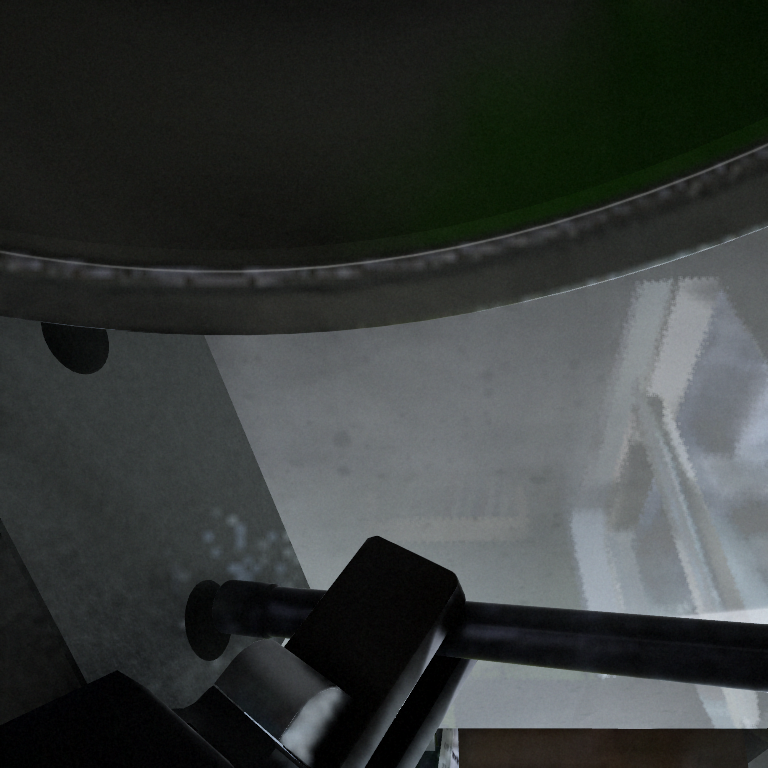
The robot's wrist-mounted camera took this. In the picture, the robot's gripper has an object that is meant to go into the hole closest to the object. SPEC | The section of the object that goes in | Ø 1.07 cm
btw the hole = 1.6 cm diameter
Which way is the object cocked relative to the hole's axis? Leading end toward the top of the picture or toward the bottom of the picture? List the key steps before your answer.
Leading end at [226, 605]
50 mm back along its center line: [456, 629]
If it were straight, that would be at [451, 564]
The difference has a component of 65.2 px toward the bottom of the picture
At about 5.73 px/mm, that's 65.2 / 5.73 = 11.4 mm
Its tail end leans asin(11.4 / 50) = 13° that way, so its leading end points toward the top of the picture
So: Up
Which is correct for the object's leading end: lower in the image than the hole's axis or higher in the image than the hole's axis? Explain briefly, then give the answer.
Leading end at [226, 605], hole at [209, 619]
Gap along the axis ≈ 2.9 mm
Pushed straight in, it lands at [215, 608]
Its miss has a component of 10.2 px toward the top of the picture
Scale that way ≈ 4.99 px/mm
Offset = 10.2 / 4.99 = 2.0 mm
So: Higher
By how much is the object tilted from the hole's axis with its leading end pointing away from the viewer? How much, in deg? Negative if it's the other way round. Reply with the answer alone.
1
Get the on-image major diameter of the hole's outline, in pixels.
81
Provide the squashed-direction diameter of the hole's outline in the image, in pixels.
47
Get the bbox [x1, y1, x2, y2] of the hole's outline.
[184, 579, 232, 661]
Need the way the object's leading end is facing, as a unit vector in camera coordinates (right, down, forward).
[-0.93, 0.04, 0.37]
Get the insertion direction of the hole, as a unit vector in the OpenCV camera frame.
[-0.92, 0.26, 0.30]
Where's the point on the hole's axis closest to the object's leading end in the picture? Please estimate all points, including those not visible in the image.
[221, 617]
